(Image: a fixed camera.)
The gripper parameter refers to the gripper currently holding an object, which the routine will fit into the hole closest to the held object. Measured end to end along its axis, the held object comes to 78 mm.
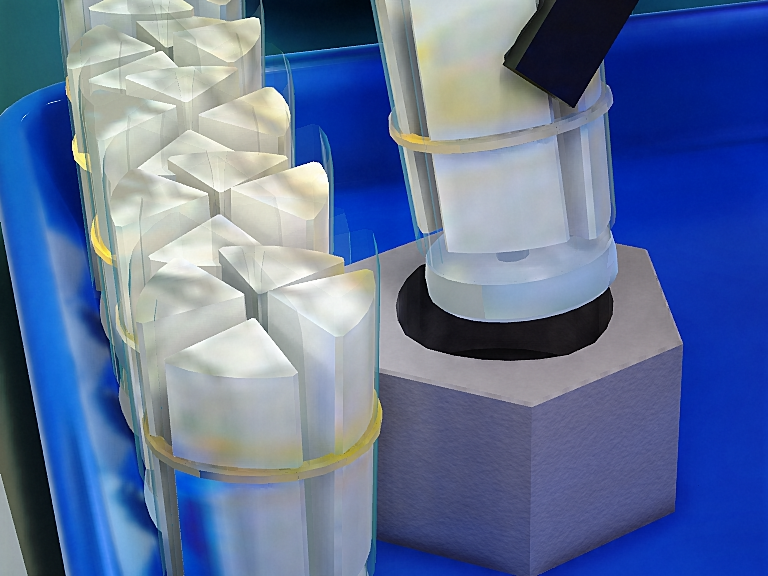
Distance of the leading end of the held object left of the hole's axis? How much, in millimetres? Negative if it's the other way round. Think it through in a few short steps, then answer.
Leading end at (523, 285), hole at (504, 303)
Gap along the axis ≈ 5.0 mm
Pushed straight in, it lands at (523, 307)
Its miss has a component of 19.0 px right
Scale that way ≈ 5.19 px/mm
Offset = 19.0 / 5.19 = 3.7 mm
Final answer: -3.7

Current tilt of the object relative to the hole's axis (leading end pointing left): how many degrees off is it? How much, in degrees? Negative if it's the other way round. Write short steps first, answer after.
Leading end at (523, 285)
50 mm back along its center line: (490, 36)
If it were straight, that would be at (526, 46)
The difference has a component of 36.1 px left
At about 5.49 px/mm, that's 36.1 / 5.49 = 6.6 mm
Its tail end leans asin(6.6 / 50) = 8° that way, so its leading end points right
Final answer: -8

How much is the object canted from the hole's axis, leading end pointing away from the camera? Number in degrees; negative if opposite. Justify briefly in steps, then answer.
If it were straight, the object would be seen about 60° from end-on
It's seen about 67° from end-on
Its tail end leans 67 - 60 = 7° away from the camera, so its leading end points toward the camera
Final answer: -7

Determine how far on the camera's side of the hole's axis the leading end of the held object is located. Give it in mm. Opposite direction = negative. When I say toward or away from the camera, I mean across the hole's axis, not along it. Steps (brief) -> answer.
Leading end at (523, 285), hole at (504, 303)
Gap along the axis ≈ 5.0 mm
Pushed straight in, it lands at (523, 307)
Its miss has a component of 4.3 px toward the camera
Scale that way ≈ 2.64 px/mm
Offset = 4.3 / 2.64 = 1.6 mm
Final answer: 1.6
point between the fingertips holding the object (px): (476, 57)
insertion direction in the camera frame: [0.02, 0.86, 0.50]
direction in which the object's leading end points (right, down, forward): [0.15, 0.91, 0.38]
